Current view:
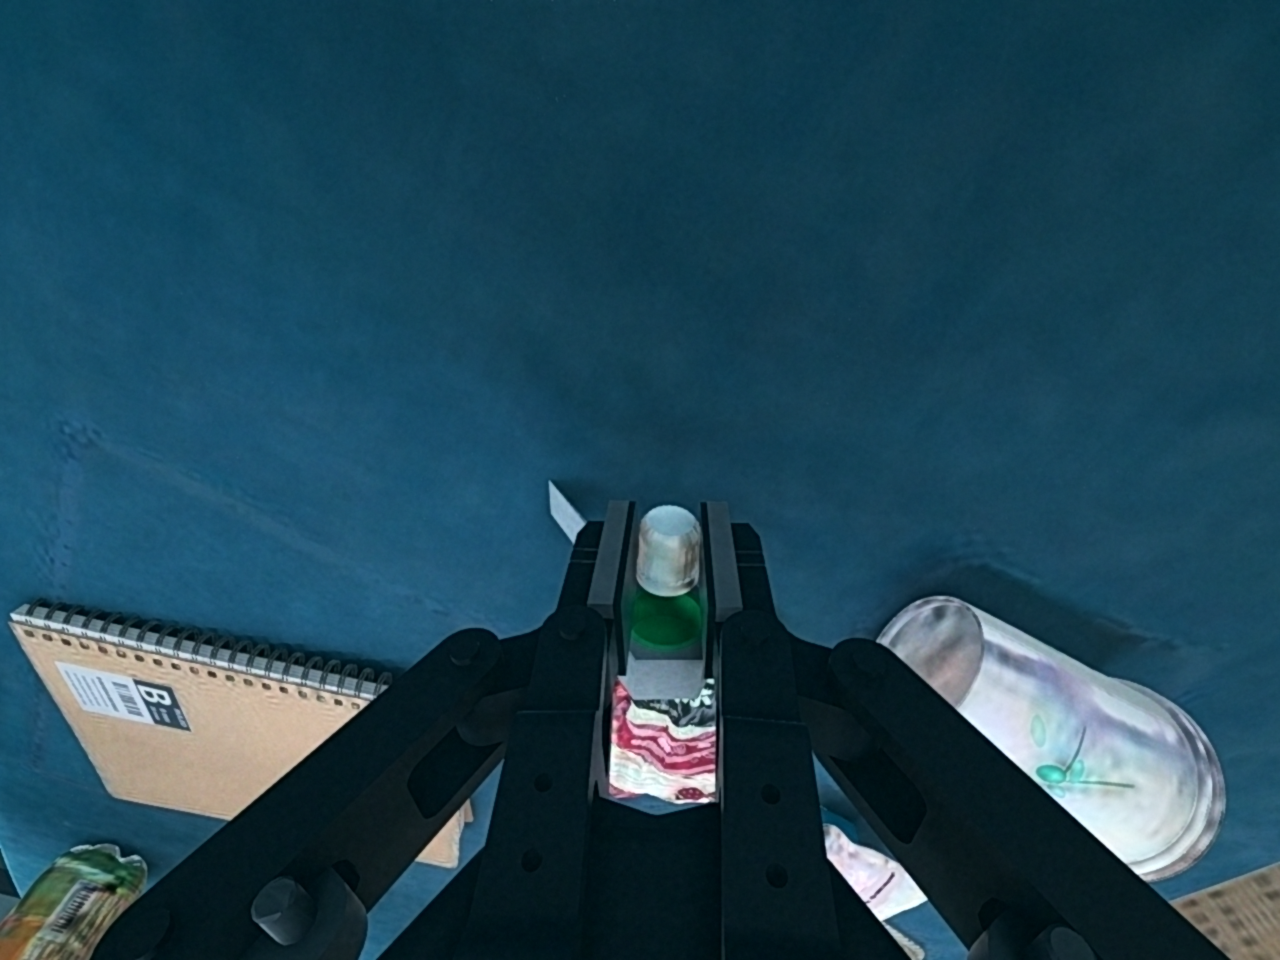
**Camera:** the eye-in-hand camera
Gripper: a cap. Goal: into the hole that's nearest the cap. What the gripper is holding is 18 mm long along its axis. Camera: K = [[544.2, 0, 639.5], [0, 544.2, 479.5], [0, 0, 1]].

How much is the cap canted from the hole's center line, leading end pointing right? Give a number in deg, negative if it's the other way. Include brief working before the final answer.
Leading end at (667, 574)
10 mm back along its center line: (669, 544)
If it were straight, that would be at (670, 544)
The difference has a component of 0.8 px left
At about 4.05 px/mm, that's 0.8 / 4.05 = 0.2 mm
Its back end leans asin(0.2 / 10) = 1° that way, so its leading end points right
Answer: +1
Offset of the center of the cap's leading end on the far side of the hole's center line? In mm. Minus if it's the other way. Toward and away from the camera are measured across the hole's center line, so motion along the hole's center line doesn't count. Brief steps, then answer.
Leading end at (667, 574), hole at (665, 615)
Gap along the axis ≈ 13.1 mm
Pushed straight in, it lands at (664, 610)
Its miss has a component of 5.8 px away from the camera
Scale that way ≈ 2.77 px/mm
Offset = 5.8 / 2.77 = 2.1 mm
Answer: +2.1
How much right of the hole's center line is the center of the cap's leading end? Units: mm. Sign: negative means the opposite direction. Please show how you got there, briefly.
Leading end at (667, 574), hole at (665, 615)
Gap along the axis ≈ 13.1 mm
Pushed straight in, it lands at (664, 610)
Its miss has a component of 1.7 px left
Scale that way ≈ 3.72 px/mm
Offset = 1.7 / 3.72 = 0.5 mm
Answer: -0.5
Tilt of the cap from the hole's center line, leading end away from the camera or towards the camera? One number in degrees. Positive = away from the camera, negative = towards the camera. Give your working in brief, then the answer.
Leading end at (667, 574)
10 mm back along its center line: (669, 544)
If it were straight, that would be at (670, 544)
The difference has a component of 0.5 px towards the camera
At about 2.59 px/mm, that's 0.5 / 2.59 = 0.2 mm
Its back end leans asin(0.2 / 10) = 1° that way, so its leading end points away from the camera
Answer: +1
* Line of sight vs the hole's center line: 43 deg
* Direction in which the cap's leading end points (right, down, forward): [-0.02, 0.83, 0.56]
